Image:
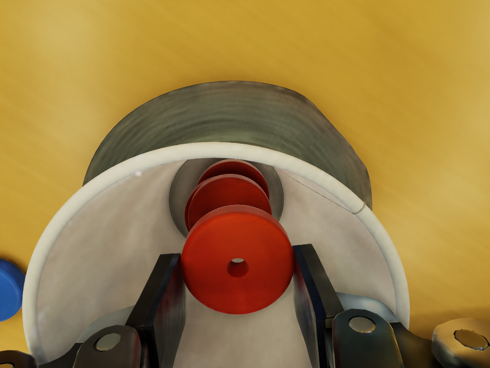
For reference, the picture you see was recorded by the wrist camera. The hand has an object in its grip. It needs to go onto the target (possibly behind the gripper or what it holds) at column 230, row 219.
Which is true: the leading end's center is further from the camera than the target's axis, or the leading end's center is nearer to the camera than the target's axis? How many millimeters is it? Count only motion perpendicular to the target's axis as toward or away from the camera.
1.1 mm further
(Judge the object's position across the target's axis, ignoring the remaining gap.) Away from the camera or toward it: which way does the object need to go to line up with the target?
toward
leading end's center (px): (237, 253)
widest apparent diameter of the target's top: 84 px
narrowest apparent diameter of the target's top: 78 px
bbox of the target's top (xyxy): [188, 179, 271, 257]
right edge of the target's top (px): (272, 219)
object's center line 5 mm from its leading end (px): (237, 260)
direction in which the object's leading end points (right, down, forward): [-0.03, -0.28, 0.96]
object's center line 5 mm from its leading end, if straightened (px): (237, 260)
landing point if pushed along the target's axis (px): (236, 221)
